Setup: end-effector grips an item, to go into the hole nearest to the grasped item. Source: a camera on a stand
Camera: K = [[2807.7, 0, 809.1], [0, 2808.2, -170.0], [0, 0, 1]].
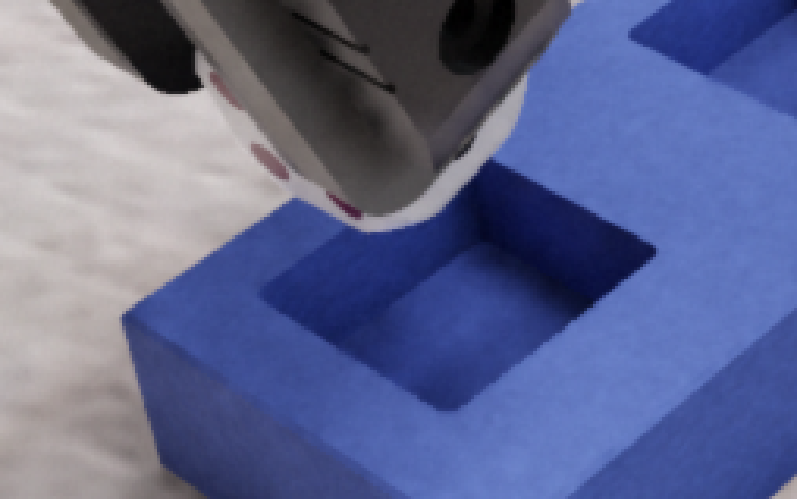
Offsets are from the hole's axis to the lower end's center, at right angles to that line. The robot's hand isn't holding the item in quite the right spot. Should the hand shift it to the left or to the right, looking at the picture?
It should shift it to the right.
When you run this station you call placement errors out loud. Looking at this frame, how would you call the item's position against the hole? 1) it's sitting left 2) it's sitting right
1
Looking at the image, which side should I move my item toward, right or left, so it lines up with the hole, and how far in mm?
Right, 2.2 mm
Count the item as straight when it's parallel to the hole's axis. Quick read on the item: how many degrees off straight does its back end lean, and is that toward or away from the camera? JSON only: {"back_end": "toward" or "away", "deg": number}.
{"back_end": "toward", "deg": 9}
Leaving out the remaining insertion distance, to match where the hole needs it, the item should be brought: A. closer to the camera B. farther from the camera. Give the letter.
A
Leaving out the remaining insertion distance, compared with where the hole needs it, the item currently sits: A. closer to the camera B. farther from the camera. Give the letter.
B
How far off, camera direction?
2.6 mm too far from the camera.
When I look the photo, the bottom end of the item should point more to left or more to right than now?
left
